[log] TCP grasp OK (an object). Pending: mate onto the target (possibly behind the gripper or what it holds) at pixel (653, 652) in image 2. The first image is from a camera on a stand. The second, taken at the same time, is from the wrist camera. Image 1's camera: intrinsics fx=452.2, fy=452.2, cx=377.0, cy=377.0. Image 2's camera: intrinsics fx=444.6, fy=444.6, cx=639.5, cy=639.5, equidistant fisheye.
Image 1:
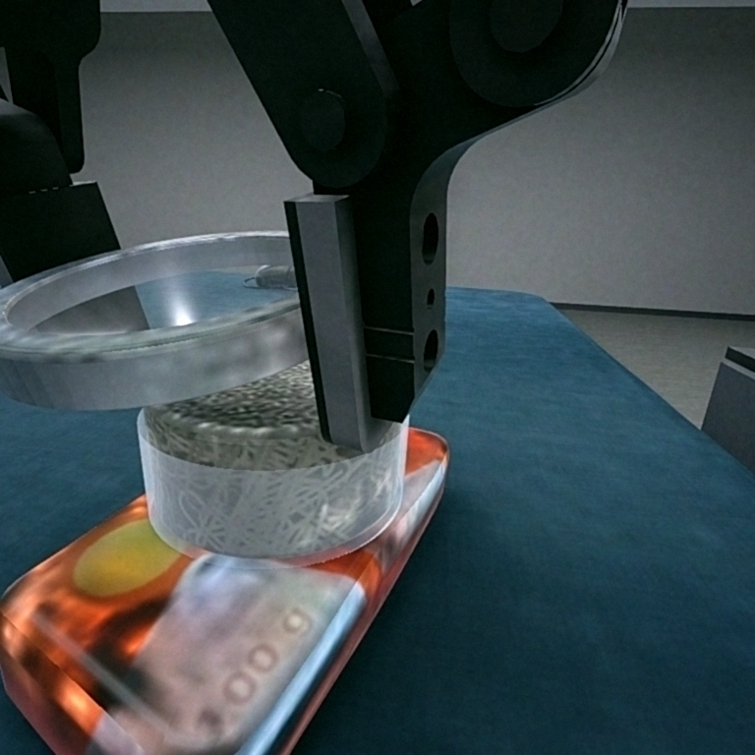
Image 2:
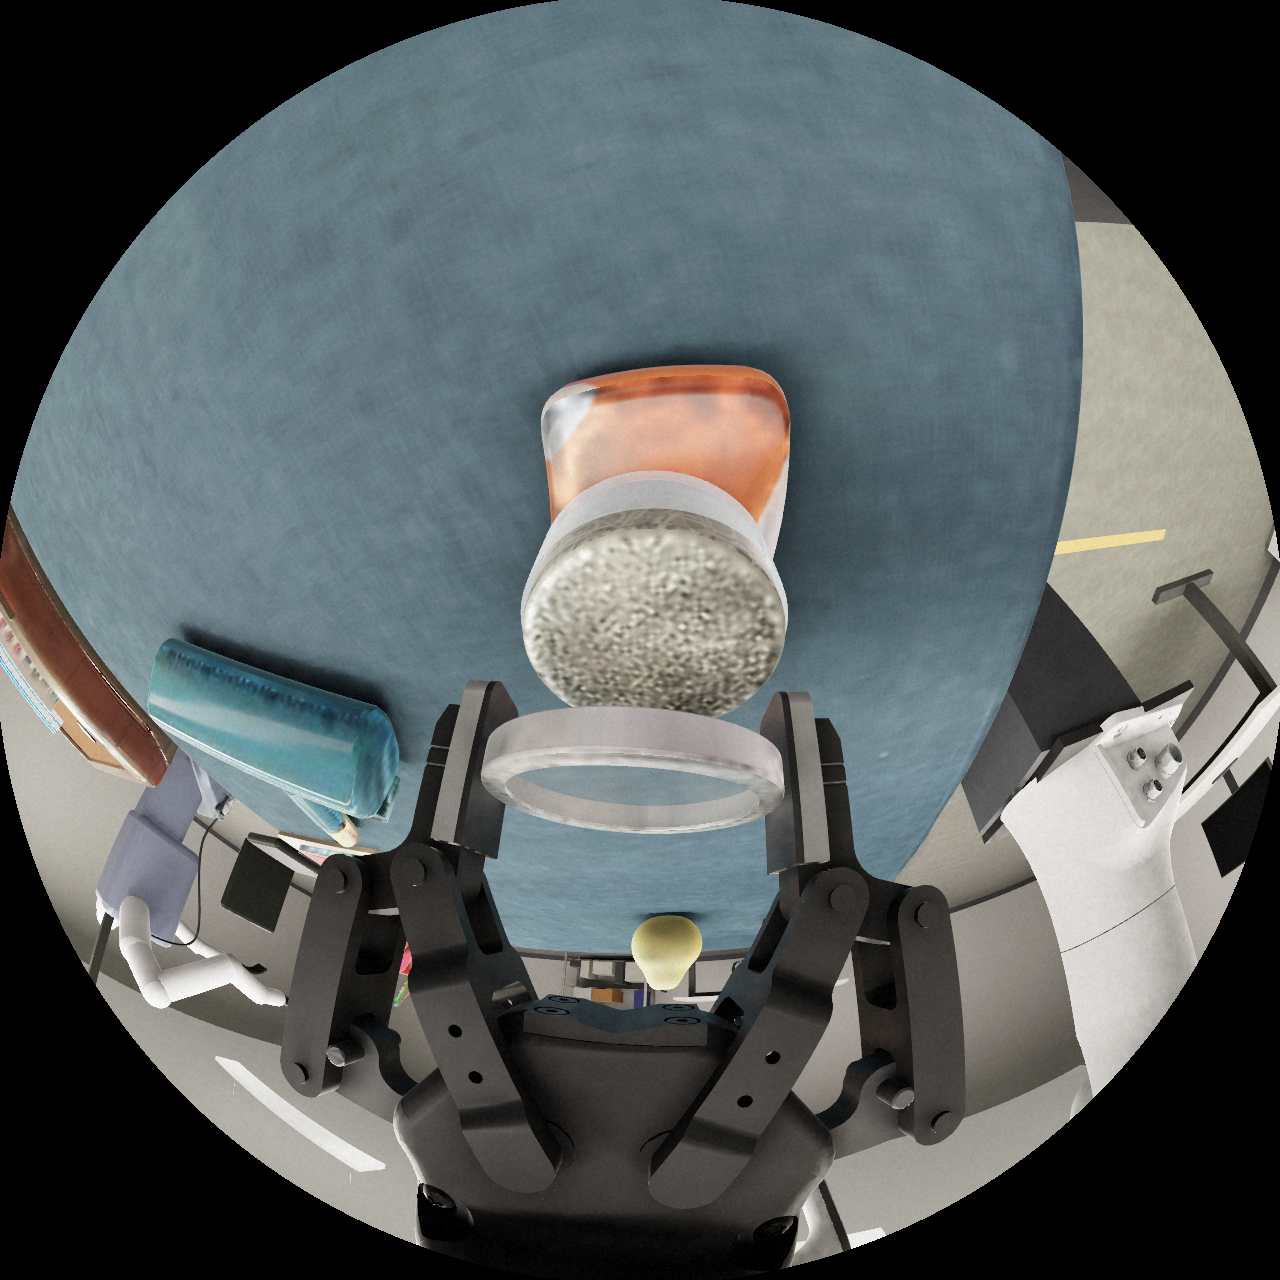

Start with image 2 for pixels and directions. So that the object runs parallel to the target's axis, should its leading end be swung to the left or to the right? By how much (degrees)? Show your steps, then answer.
Leading end at (633, 771)
10 mm back along its center line: (630, 816)
If it were straight, that would be at (631, 812)
The difference has a component of 0.5 px to the left
At about 4.94 px/mm, that's 0.5 / 4.94 = 0.1 mm
Its tail end leans asin(0.1 / 10) = 1° that way, so its leading end points to the right
=> left, 1°
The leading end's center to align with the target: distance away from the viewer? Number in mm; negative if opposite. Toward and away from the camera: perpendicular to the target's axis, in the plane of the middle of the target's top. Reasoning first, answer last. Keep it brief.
Image 2: leading end at (633, 771), target at (653, 652)
Image 1: leading end at (198, 314), target at (280, 379)
Let g be the gap along the axis, d the offset away from image 2's camera, and s the offset to the right in image 2
s ≈ -3.1 mm
In image 2 it looks 25.4 mm out along the axis: 0.68 g + 0.73 d + 0.02 s = 25.4
In image 1 it looks 12.2 mm out along the axis: 0.95 g - 0.25 d - 0.2 s = 12.2
Solving: g = 17.2 mm, d = 18.9 mm
=> -18.9
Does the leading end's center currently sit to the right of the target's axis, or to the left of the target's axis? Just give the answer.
left
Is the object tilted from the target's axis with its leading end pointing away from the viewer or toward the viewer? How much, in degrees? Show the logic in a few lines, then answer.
Leading end at (633, 771)
10 mm back along its center line: (630, 816)
If it were straight, that would be at (631, 812)
The difference has a component of 4.8 px away from the viewer
At about 2.11 px/mm, that's 4.8 / 2.11 = 2.3 mm
Its tail end leans asin(2.3 / 10) = 13° that way, so its leading end points toward the viewer
=> toward, 13°
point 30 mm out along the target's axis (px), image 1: (276, 240)
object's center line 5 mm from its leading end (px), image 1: (190, 287)
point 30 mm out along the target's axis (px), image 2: (649, 778)
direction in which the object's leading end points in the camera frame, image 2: [0.05, -0.81, 0.58]
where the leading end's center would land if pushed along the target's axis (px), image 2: (636, 709)
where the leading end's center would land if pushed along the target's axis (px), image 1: (205, 402)
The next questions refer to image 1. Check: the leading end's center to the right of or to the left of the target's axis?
left
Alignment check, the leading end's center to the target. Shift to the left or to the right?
right
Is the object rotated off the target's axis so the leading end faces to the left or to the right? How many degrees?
right, 9°
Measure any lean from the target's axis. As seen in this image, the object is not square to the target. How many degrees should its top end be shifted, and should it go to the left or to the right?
9 degrees, to the right
